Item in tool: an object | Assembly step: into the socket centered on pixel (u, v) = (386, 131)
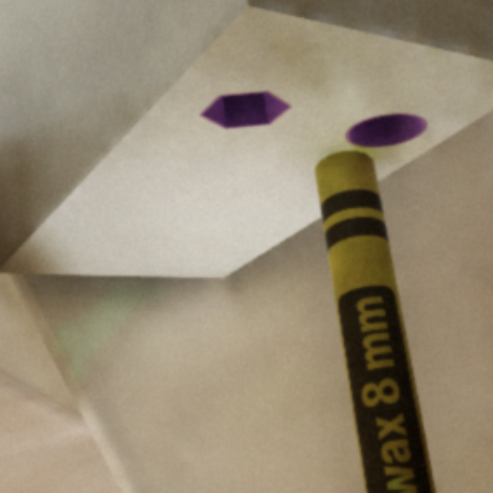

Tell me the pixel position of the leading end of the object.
[344, 165]
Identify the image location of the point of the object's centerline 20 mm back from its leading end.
[367, 301]
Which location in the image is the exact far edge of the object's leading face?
[347, 180]
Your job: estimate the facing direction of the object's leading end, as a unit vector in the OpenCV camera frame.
[-0.18, -0.91, 0.38]
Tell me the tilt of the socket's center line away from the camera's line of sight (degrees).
68
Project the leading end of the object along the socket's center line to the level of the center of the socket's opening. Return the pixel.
[343, 159]
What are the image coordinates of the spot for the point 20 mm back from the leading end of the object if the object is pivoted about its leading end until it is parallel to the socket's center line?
[366, 309]
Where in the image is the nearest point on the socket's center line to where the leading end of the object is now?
[387, 137]
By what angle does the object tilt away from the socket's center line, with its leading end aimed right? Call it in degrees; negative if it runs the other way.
-1
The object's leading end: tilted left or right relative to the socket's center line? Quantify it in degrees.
1 degree left
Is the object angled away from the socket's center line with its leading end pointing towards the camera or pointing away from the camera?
away
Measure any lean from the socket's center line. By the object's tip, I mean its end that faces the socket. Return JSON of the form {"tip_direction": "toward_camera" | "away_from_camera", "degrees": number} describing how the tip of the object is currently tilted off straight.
{"tip_direction": "away_from_camera", "degrees": 10}
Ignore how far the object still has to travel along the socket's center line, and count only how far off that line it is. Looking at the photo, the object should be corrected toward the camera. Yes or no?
Yes
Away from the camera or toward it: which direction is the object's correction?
Toward the camera.
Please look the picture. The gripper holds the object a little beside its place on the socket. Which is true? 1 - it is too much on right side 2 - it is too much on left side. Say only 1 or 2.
2
